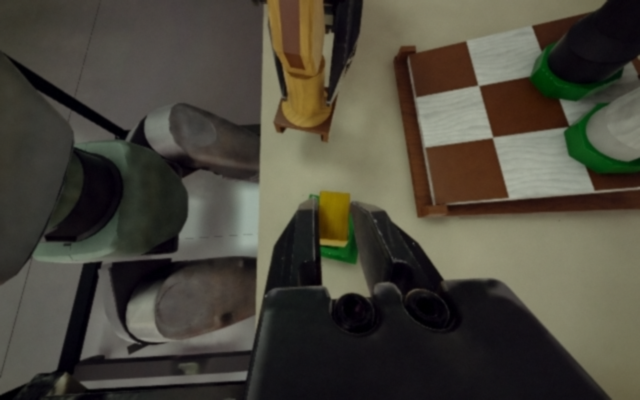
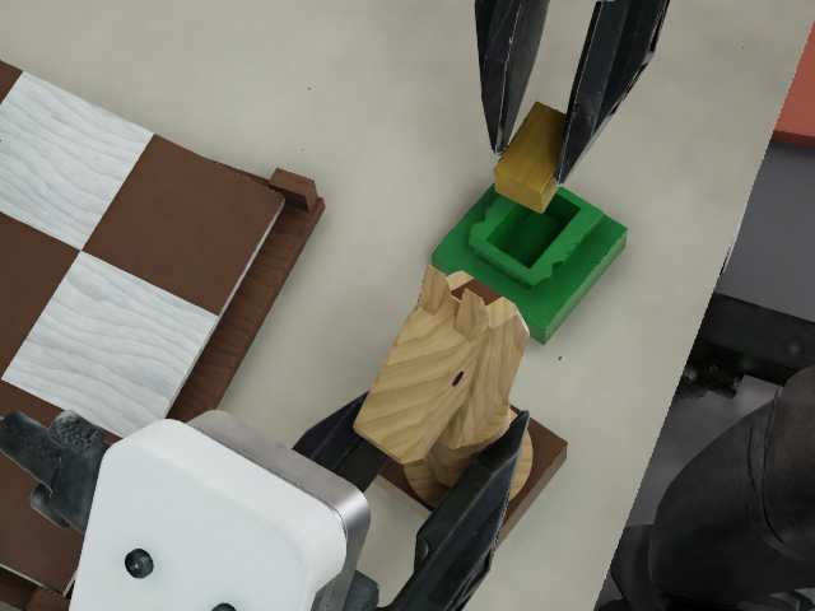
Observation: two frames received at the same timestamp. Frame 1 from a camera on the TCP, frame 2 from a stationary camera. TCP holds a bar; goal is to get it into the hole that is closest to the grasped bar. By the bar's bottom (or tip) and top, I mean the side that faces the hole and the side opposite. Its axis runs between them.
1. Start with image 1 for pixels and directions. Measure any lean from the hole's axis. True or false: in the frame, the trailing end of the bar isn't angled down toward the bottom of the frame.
True
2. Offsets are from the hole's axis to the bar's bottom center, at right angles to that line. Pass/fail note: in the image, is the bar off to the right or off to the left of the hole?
Off to the left
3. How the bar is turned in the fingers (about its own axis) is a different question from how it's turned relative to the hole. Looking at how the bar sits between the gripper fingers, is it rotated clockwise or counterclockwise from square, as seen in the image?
Clockwise
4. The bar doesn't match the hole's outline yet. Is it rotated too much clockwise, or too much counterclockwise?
It's rotated too much counterclockwise.
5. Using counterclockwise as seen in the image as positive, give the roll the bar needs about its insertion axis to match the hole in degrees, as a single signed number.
-7
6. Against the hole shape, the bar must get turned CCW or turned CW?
CW
